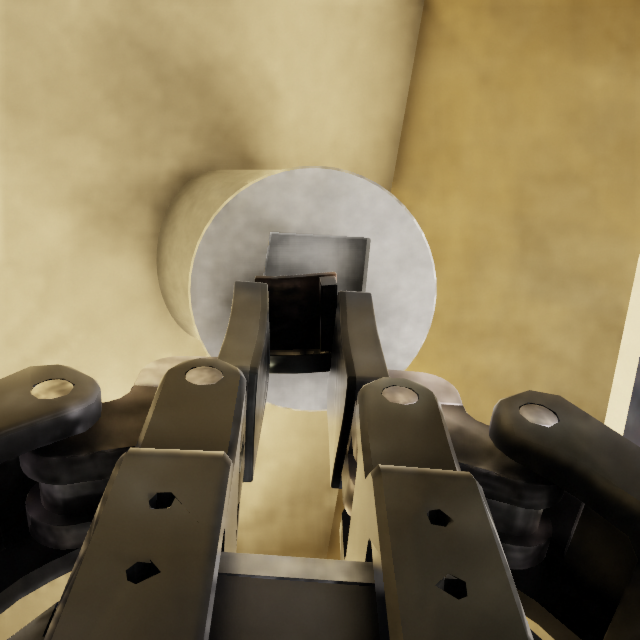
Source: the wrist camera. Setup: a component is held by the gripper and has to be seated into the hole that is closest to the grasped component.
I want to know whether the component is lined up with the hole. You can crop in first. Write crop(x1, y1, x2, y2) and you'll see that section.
crop(200, 200, 450, 450)
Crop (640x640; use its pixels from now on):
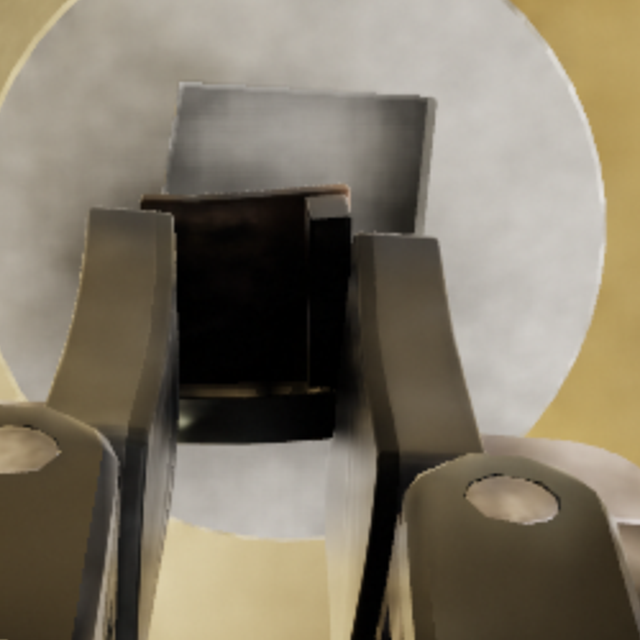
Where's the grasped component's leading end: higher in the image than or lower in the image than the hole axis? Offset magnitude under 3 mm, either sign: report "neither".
Lower
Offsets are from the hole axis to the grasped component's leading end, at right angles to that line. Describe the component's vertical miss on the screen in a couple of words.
Too far down
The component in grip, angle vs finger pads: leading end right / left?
Left
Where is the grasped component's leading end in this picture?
[244, 303]
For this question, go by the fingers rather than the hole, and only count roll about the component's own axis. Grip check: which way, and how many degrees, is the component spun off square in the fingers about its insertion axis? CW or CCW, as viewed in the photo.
CCW 5.5°
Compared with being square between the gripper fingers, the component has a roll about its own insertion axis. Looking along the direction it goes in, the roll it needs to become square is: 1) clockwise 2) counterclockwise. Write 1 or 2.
1
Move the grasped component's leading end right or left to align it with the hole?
Right
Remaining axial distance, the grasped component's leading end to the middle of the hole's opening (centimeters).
Hard to tell when looking along the axis: about 0 to 1.2 cm. A look from the side would settle it.
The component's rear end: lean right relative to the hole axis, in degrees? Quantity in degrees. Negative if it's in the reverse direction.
0.4
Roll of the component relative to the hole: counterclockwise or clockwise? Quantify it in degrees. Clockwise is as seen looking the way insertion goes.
Counterclockwise, 6.2 deg
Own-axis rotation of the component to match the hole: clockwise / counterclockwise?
Clockwise
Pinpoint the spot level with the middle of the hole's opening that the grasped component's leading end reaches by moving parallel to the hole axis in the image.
[243, 293]
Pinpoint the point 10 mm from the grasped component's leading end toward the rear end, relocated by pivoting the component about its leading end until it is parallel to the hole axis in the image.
[245, 328]
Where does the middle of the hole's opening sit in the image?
[290, 239]
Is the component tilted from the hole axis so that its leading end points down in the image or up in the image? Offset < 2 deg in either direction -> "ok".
Up
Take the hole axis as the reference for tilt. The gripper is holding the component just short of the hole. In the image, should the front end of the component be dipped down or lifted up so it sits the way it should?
down
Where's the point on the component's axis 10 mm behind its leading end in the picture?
[246, 354]
